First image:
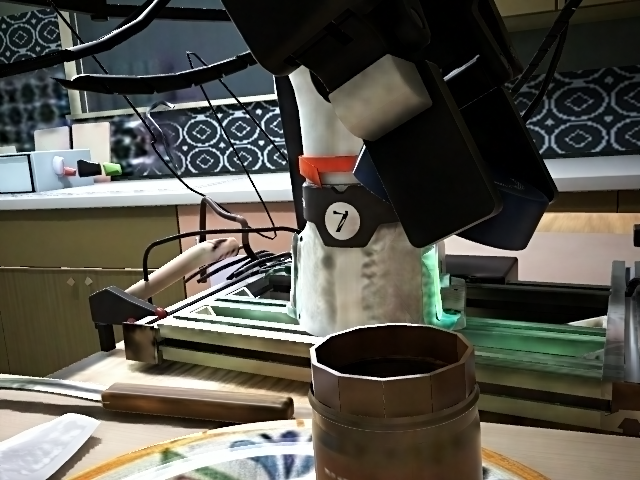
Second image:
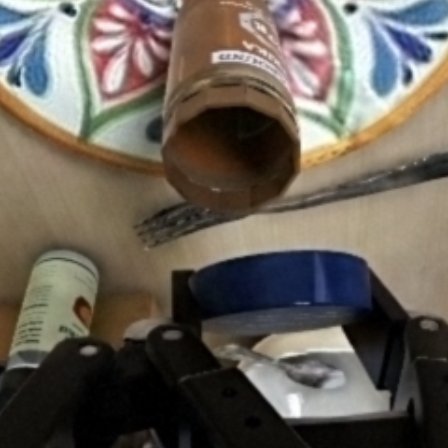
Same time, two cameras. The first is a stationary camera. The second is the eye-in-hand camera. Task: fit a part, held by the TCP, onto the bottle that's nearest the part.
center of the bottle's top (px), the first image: [389, 346]
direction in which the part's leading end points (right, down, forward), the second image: [-0.03, -0.96, 0.27]
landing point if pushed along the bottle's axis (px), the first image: [442, 336]
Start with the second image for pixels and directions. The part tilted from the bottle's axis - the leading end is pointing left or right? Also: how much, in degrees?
left, 1°
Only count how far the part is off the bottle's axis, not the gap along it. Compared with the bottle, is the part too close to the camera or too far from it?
Too far
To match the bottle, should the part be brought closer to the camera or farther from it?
Closer
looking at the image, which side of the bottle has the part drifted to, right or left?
right
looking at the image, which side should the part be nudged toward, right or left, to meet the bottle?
left
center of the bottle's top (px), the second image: [231, 162]
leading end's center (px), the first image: [438, 205]
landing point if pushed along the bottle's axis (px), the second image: [269, 188]
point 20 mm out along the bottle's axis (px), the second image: [233, 205]
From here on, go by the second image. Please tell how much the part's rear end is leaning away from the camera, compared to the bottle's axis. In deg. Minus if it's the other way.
+27
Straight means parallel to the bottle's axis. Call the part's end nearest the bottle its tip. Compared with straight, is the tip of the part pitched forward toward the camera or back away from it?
The tip is pitched forward toward the camera.
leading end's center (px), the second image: [278, 275]
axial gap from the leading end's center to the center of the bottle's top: 37 mm
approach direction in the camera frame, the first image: [0.07, 0.98, 0.16]
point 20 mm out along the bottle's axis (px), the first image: [386, 275]
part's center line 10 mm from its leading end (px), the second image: [281, 310]
